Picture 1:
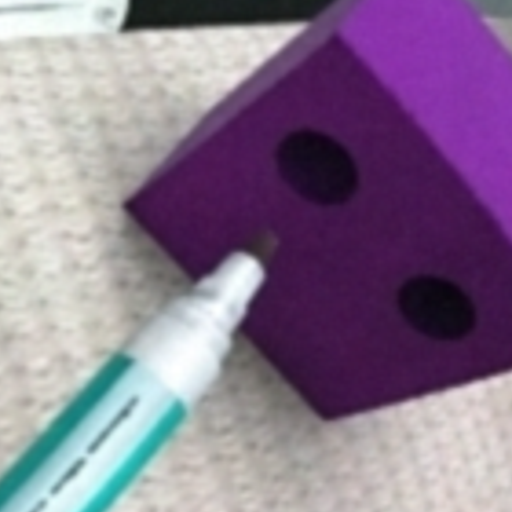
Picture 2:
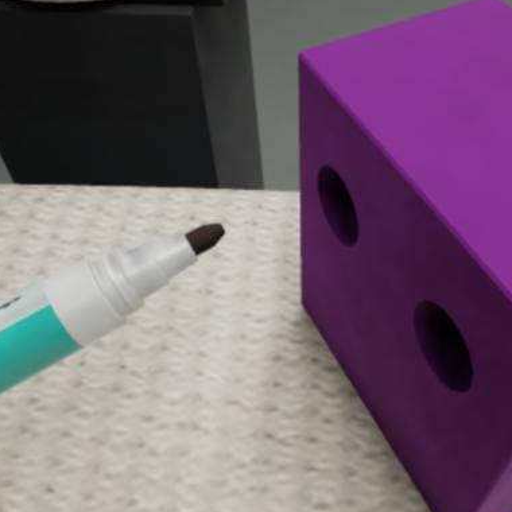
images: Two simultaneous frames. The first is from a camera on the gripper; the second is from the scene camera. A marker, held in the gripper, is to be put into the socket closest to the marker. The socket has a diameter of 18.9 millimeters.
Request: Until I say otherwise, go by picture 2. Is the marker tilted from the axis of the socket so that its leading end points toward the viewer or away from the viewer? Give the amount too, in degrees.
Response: 8.3° toward
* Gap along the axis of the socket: 2.62 cm
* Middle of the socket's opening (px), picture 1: (316, 168)
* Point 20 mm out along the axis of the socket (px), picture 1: (275, 228)
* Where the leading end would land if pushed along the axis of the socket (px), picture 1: (327, 154)
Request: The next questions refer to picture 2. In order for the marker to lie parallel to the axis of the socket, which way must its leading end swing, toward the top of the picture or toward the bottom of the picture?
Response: Down
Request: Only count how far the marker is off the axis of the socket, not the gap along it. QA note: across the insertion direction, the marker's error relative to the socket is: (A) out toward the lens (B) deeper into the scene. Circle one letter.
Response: A
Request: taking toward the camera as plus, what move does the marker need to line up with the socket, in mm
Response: -2.8 mm
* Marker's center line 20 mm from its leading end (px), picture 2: (137, 274)
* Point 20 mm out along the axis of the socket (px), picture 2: (254, 237)
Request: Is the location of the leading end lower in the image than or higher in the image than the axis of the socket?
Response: Higher
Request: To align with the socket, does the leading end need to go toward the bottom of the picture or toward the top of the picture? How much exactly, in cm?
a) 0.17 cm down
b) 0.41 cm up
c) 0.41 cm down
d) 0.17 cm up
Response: c
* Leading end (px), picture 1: (271, 235)
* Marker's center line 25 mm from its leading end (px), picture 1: (189, 337)
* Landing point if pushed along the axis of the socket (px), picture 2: (335, 187)
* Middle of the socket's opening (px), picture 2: (337, 206)
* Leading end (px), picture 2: (223, 227)
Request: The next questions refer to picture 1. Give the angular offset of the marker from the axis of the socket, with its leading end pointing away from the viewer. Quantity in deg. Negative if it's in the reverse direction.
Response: -11.5
